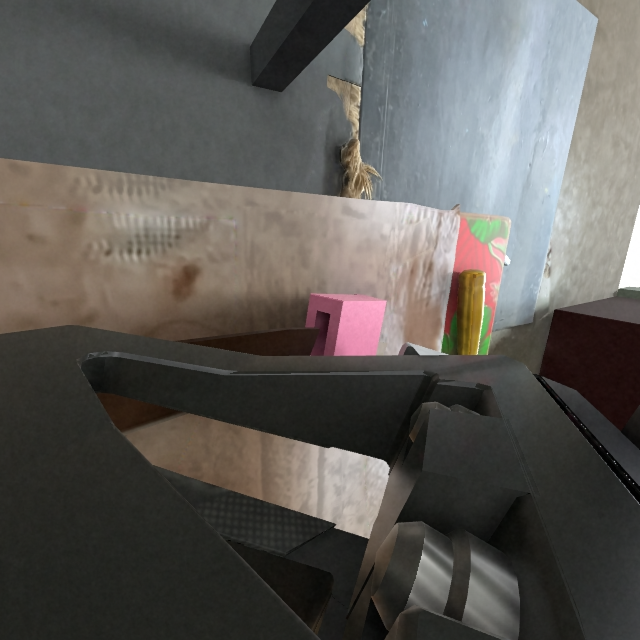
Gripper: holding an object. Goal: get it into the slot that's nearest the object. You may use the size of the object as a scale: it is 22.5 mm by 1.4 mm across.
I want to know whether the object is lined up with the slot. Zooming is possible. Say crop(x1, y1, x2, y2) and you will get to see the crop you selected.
crop(250, 290, 380, 420)
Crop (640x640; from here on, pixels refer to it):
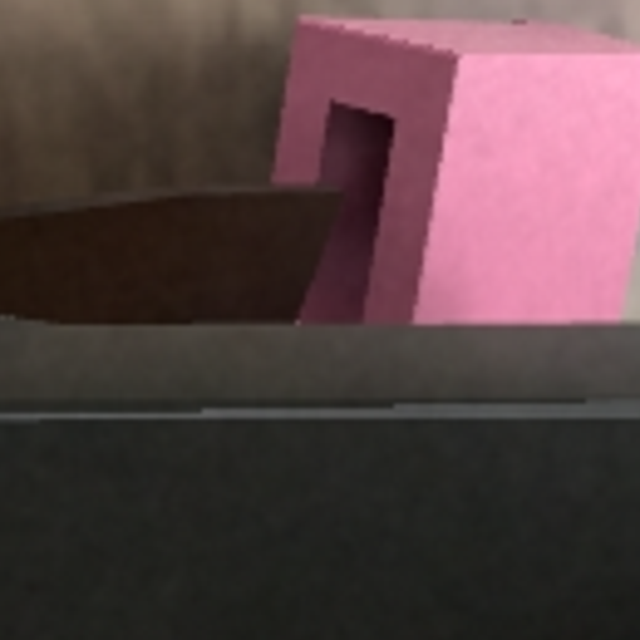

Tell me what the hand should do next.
Twist the object 13° counterclockwise, as seen from its tail end. Then guide it straight in.

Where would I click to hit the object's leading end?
x=298, y=293

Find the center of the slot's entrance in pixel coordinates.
x=336, y=269

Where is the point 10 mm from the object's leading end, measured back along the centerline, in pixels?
x=222, y=312

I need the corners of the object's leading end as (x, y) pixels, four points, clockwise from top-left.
x=332, y=182, x=346, y=190, x=266, y=400, x=253, y=391

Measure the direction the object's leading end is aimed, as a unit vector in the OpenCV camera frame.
[0.55, -0.06, 0.83]

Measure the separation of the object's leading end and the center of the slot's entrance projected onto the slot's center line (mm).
7.3 mm

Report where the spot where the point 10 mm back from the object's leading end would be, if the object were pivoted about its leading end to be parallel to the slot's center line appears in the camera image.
x=219, y=311

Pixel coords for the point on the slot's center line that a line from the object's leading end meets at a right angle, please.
x=284, y=280
